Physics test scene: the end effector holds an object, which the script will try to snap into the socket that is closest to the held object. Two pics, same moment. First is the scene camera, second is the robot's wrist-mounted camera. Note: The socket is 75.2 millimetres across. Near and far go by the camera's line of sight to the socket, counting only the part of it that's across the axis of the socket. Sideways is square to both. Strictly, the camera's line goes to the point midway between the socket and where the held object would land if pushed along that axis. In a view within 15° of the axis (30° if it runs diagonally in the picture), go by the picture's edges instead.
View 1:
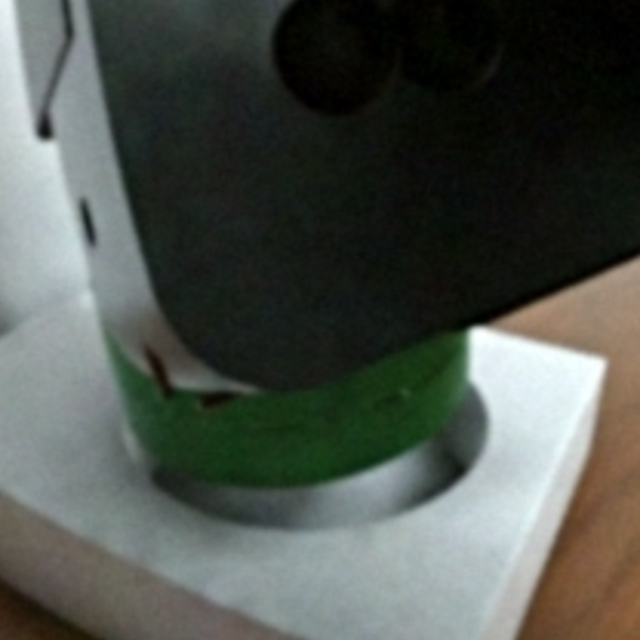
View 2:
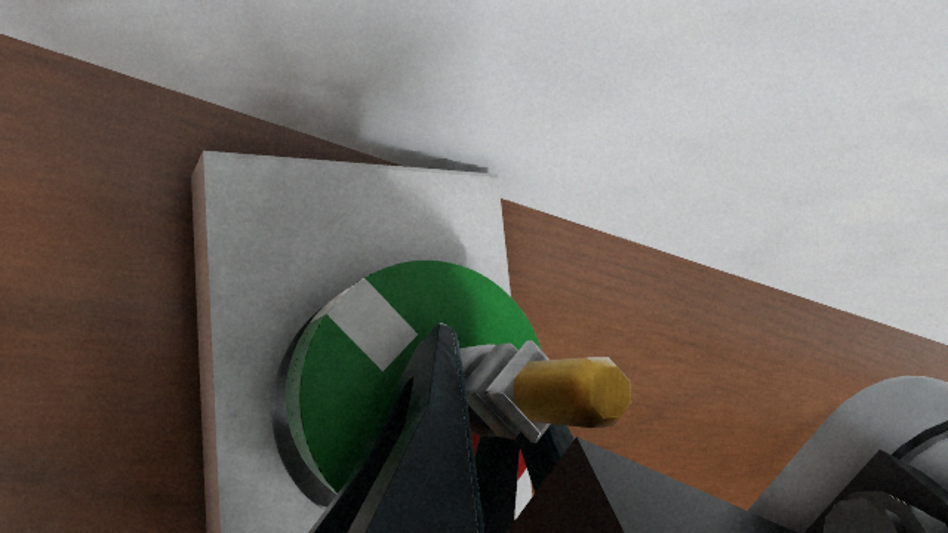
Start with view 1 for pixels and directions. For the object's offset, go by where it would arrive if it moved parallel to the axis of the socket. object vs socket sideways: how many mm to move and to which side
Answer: 3 mm, right
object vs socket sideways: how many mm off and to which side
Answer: 3 mm, left
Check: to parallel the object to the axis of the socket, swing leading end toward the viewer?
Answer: Yes
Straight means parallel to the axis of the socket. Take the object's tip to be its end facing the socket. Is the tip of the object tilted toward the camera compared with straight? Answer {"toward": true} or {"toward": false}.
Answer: {"toward": false}
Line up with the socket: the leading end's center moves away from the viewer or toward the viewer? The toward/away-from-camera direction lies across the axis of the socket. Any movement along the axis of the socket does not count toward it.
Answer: Toward
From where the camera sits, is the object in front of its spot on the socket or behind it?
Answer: behind
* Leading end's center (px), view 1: (292, 362)
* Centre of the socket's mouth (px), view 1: (306, 406)
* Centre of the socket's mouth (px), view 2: (390, 400)
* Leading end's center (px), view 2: (404, 388)
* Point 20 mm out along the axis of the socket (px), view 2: (418, 402)
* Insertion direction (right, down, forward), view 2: [-0.53, 0.15, 0.83]
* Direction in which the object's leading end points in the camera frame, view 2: [-0.41, 0.18, 0.89]
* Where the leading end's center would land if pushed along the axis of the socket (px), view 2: (393, 387)
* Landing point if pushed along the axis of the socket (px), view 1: (293, 398)
